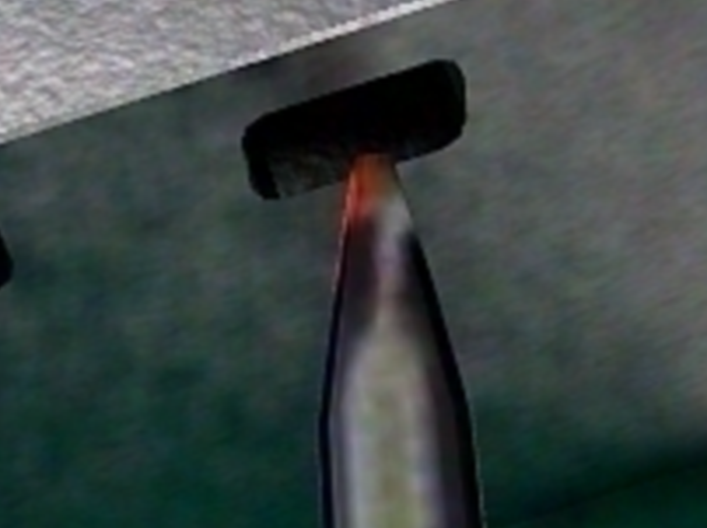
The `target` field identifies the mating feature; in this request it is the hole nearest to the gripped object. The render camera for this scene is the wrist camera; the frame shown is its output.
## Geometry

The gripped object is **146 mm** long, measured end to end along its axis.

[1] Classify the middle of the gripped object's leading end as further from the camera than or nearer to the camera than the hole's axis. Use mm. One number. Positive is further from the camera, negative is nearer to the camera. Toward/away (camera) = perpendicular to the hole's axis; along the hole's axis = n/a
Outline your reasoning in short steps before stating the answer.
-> Leading end at (372, 157), hole at (355, 132)
Gap along the axis ≈ 2.3 mm
Pushed straight in, it lands at (362, 131)
Its miss has a component of 1.8 px further from the camera
Scale that way ≈ 8.42 px/mm
Offset = 1.8 / 8.42 = 0.2 mm
So: +0.2
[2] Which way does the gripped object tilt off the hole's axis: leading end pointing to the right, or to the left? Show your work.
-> Leading end at (372, 157)
20 mm back along its center line: (394, 422)
If it were straight, that would be at (470, 405)
The difference has a component of 76.9 px to the left
At about 16.1 px/mm, that's 76.9 / 16.1 = 4.8 mm
Its back end leans asin(4.8 / 20) = 14° that way, so its leading end points to the right
So: right
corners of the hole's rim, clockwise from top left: (235, 123), (462, 51), (468, 141), (255, 208)
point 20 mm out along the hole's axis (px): (450, 375)
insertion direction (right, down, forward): [-0.25, -0.83, 0.51]
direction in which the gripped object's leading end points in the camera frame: [-0.01, -0.88, 0.47]
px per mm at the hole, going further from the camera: 8.4
